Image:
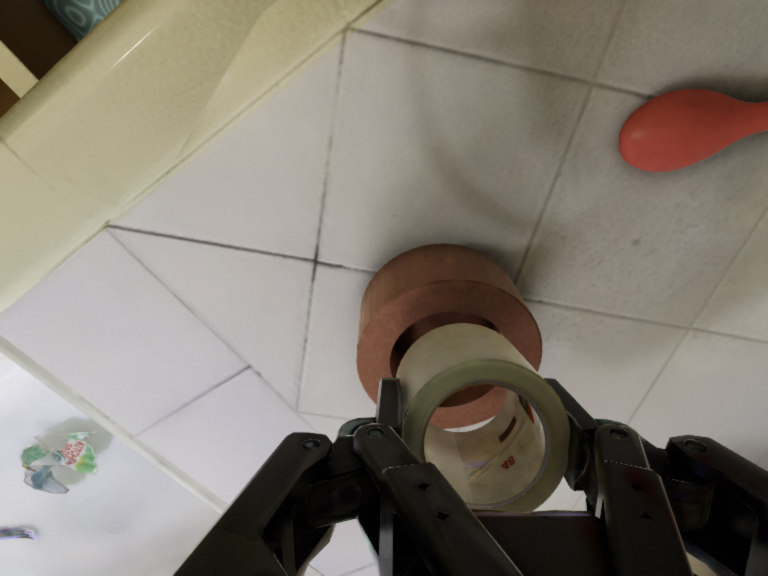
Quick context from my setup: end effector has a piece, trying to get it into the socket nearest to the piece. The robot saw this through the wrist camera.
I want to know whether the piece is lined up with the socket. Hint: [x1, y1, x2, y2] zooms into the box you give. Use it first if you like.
[340, 186, 730, 576]
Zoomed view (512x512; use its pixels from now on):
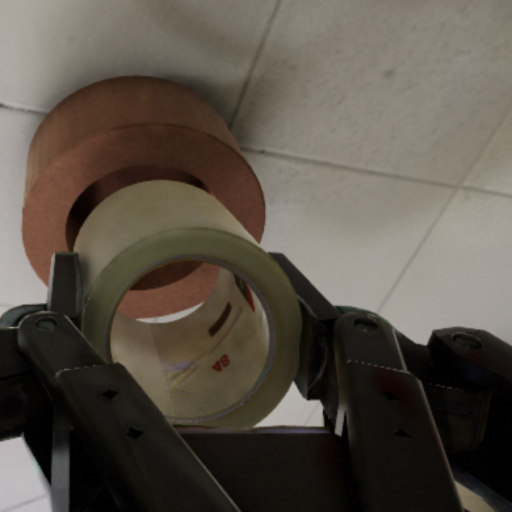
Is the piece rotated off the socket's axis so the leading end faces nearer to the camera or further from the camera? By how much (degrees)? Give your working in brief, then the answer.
If it were straight, the piece would be seen about 42° from end-on
It's seen about 23° from end-on
Its tail end leans 42 - 23 = 19° nearer to the camera, so its leading end points further from the camera
So: Further, 19 degrees
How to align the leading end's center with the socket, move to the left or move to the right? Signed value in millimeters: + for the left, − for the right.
+2.5
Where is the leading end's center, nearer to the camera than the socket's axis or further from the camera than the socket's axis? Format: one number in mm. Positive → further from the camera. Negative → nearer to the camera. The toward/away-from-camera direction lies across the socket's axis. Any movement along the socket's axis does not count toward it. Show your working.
Leading end at (158, 265), socket at (143, 231)
Gap along the axis ≈ 24.2 mm
Pushed straight in, it lands at (147, 220)
Its miss has a component of 10.4 px nearer to the camera
Scale that way ≈ 2.19 px/mm
Offset = 10.4 / 2.19 = 4.7 mm
So: -4.7
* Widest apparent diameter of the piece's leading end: 174 px
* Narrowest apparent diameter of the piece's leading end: 165 px
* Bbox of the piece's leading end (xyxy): [72, 179, 245, 346]
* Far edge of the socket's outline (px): (157, 288)
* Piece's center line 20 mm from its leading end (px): (169, 291)
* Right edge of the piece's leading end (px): (245, 245)
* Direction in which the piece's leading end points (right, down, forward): [0.02, -0.14, 0.99]
